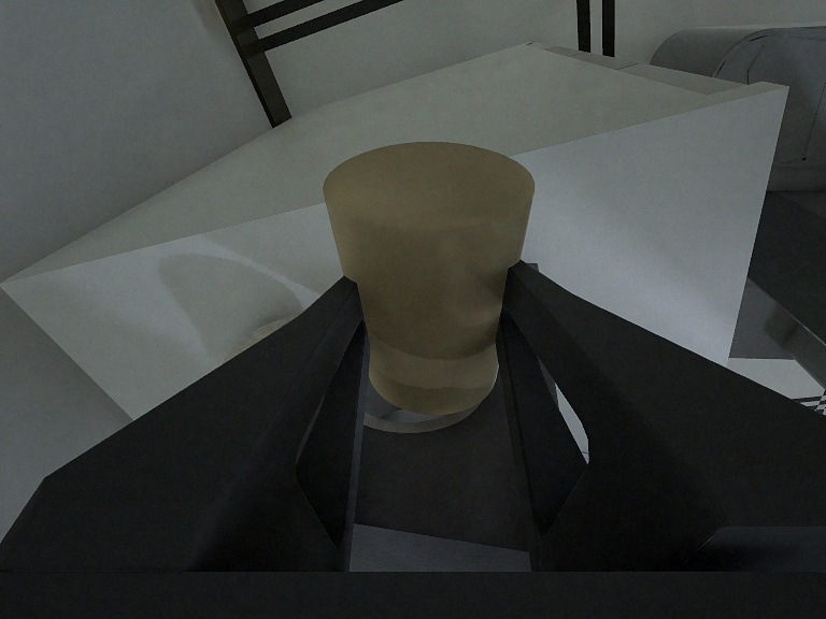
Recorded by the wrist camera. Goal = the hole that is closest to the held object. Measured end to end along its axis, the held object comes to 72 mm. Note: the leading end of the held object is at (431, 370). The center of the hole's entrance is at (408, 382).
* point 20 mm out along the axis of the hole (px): (404, 340)
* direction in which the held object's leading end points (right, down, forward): [0.04, 0.67, 0.75]

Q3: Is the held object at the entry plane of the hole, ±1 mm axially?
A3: no
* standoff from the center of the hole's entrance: 9.9 mm
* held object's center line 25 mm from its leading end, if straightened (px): (429, 310)
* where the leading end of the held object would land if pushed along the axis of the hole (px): (432, 390)

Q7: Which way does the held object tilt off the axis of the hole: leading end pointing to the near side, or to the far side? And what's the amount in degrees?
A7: 12.9° to the far side

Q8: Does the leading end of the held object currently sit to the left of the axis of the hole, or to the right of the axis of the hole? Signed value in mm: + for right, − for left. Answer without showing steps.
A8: 8.5

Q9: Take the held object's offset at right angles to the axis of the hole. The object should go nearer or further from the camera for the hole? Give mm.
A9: Further, 4.7 mm.

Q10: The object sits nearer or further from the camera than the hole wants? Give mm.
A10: Nearer, 4.7 mm.
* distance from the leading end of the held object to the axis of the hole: 9.7 mm
